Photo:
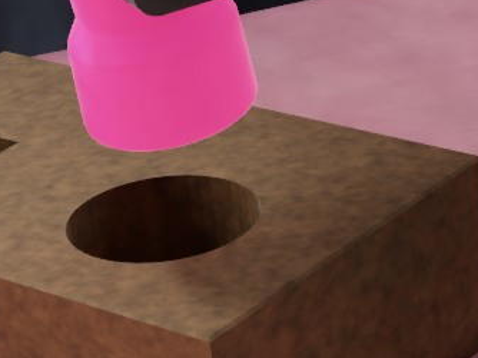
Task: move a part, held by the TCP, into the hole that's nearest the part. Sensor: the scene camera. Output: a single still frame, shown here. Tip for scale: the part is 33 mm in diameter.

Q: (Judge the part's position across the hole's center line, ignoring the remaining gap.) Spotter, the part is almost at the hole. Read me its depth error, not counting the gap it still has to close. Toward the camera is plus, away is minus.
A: +15 mm

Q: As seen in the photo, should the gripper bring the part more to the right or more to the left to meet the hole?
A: It should bring it more to the left.

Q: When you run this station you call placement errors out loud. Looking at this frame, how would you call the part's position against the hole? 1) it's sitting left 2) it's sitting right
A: 2

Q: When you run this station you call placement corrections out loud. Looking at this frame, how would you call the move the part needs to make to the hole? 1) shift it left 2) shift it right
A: 1

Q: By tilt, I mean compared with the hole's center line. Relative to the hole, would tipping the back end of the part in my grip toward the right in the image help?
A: Yes

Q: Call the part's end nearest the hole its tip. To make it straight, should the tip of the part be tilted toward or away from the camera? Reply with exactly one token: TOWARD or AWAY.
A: TOWARD

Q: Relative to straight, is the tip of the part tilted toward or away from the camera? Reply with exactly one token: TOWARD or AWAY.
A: AWAY
